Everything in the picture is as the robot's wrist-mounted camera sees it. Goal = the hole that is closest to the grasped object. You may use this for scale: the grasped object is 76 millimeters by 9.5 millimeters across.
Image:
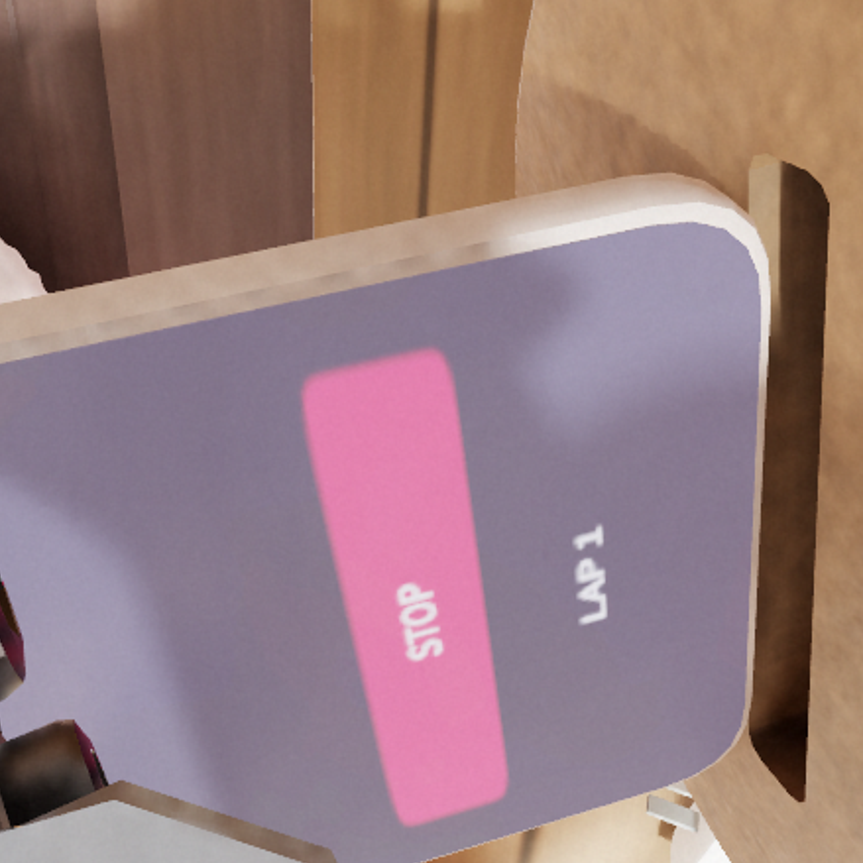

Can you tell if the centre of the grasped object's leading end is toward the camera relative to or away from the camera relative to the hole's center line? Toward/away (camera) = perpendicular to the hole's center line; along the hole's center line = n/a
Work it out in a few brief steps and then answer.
Leading end at (750, 501), hole at (780, 527)
Gap along the axis ≈ 0.7 mm
Pushed straight in, it lands at (756, 499)
Its miss has a component of 12.0 px away from the camera
Scale that way ≈ 4.3 px/mm
Offset = 12.0 / 4.3 = 2.8 mm
Final answer: Away
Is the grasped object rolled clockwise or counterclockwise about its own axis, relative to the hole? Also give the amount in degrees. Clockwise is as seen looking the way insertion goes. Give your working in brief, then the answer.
Across its leading end, its midline runs from (742, 706) to (761, 223)
Matched to the hole, that would run from (745, 711) to (757, 220)
So it's rolled about 1° clockwise
Final answer: Clockwise, 1 degree
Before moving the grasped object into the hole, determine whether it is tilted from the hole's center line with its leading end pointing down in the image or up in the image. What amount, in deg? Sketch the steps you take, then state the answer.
Leading end at (750, 501)
50 mm back along its center line: (295, 621)
If it were straight, that would be at (306, 659)
The difference has a component of 40.5 px up in the image
At about 10.14 px/mm, that's 40.5 / 10.14 = 4.0 mm
Its back end leans asin(4.0 / 50) = 5° that way, so its leading end points down in the image
Final answer: Down, 5 degrees
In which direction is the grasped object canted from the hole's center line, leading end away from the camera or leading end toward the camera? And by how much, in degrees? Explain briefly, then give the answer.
If it were straight, the grasped object would be seen about 64° from end-on
It's seen about 67° from end-on
Its back end leans 67 - 64 = 3° away from the camera, so its leading end points toward the camera
Final answer: Toward, 3 degrees
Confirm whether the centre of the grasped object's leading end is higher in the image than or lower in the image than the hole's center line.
Higher
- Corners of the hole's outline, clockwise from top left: (748, 146), (830, 180), (804, 813), (748, 745)
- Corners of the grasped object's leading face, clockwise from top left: (740, 208), (784, 239), (758, 730), (727, 684)
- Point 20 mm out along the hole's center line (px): (610, 589)
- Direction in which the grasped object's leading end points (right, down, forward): [0.96, -0.23, 0.17]
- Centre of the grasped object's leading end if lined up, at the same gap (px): (774, 529)
